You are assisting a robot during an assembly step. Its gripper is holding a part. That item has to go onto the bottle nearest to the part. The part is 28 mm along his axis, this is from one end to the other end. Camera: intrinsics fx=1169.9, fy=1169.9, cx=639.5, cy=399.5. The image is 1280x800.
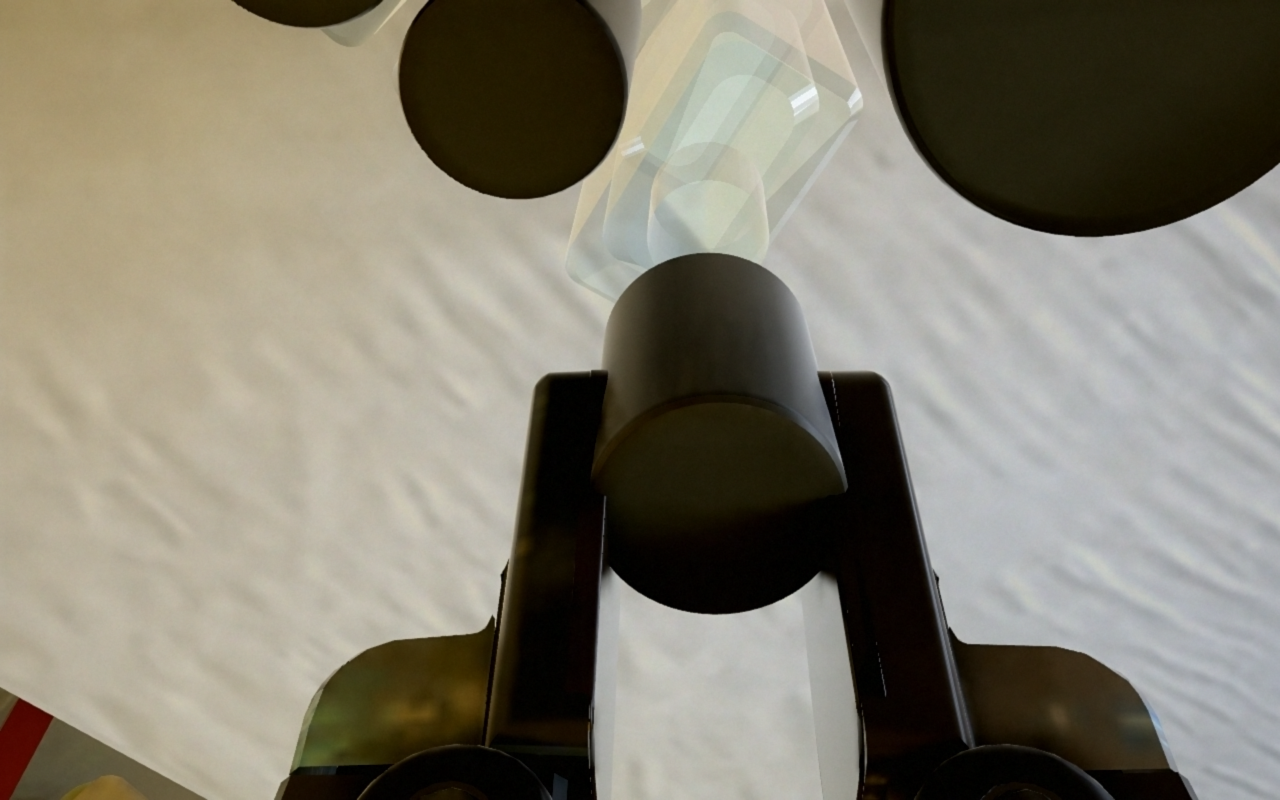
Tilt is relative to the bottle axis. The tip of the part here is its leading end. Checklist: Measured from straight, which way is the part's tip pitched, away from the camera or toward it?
The tip is pitched 2° away from the camera.
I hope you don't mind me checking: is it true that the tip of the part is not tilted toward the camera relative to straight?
Yes
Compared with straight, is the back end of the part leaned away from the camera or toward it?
Toward the camera
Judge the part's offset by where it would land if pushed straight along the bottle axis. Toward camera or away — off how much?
5 mm away from the camera.
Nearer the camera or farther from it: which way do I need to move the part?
Nearer the camera.
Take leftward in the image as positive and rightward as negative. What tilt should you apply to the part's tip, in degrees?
-2°
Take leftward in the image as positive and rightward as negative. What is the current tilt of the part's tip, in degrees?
2°
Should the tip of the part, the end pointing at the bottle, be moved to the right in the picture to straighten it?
Yes
